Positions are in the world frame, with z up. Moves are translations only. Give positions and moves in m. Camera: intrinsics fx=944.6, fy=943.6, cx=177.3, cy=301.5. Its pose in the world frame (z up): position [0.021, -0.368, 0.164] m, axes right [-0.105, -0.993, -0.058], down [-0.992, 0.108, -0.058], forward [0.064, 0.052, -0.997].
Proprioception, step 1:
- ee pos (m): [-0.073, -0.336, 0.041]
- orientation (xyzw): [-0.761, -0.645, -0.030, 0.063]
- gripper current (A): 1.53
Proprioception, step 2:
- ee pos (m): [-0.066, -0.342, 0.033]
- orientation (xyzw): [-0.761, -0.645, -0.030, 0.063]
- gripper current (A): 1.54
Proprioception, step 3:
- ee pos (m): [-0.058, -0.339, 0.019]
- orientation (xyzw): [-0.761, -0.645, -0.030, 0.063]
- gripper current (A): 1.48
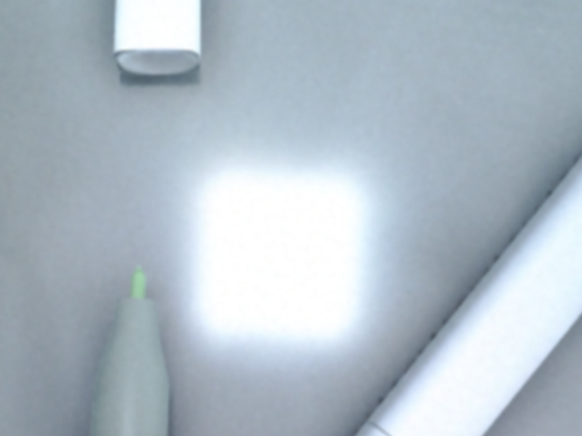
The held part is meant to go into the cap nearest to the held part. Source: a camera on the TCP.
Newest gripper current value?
1.48 A
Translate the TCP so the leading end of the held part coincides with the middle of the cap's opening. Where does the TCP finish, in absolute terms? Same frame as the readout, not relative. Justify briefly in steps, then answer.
Now at [-0.058, -0.339, 0.019]
Move by [0.034, -0.006, -0.006]
x: -0.058 + 0.034 = -0.024
y: -0.339 - 0.006 = -0.345
z: 0.019 - 0.006 = 0.013
Final answer: [-0.024, -0.345, 0.013]
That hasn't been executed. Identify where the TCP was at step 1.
[-0.073, -0.336, 0.041]
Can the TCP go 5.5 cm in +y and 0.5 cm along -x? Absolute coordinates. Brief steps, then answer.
Now at [-0.058, -0.339, 0.019]
Move by [-0.005, 0.055, 0.000]
x: -0.058 - 0.005 = -0.063
y: -0.339 + 0.055 = -0.284
z: 0.019 + 0.000 = 0.019
Final answer: [-0.063, -0.284, 0.019]
